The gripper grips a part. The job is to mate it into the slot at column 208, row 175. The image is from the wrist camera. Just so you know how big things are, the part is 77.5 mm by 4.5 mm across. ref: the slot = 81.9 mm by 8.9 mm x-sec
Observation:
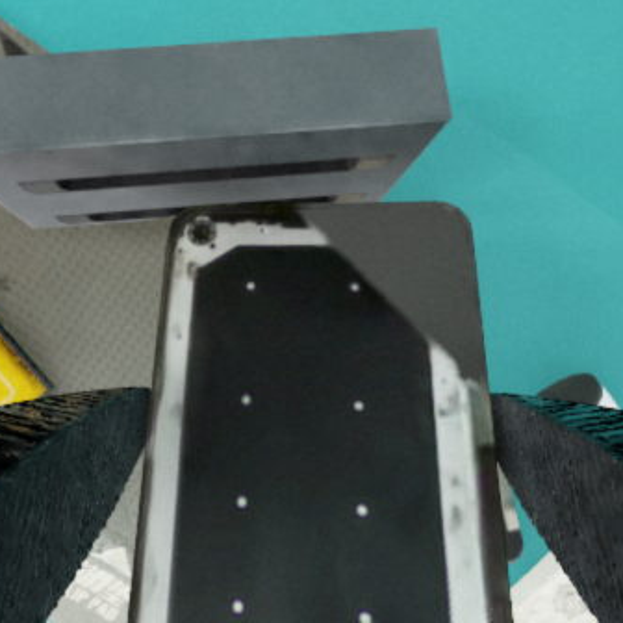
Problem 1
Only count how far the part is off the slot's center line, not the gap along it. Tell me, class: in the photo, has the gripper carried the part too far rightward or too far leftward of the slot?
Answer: It has carried it too far rightward.
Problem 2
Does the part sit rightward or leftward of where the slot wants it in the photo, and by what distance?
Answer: Rightward, 27.4 mm
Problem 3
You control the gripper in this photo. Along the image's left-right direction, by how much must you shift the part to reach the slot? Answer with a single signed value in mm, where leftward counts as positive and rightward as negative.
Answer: +27.4 mm
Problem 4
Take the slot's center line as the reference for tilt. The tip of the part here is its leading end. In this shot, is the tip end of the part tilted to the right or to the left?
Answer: It's tilted to the right.
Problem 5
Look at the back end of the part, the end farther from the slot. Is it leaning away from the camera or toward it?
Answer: Toward it
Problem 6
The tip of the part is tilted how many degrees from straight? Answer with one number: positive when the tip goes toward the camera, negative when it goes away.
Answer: -10°
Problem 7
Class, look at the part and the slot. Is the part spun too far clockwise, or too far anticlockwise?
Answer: anticlockwise
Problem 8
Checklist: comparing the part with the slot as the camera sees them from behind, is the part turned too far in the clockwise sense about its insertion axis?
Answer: No
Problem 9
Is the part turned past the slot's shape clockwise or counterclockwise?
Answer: counterclockwise
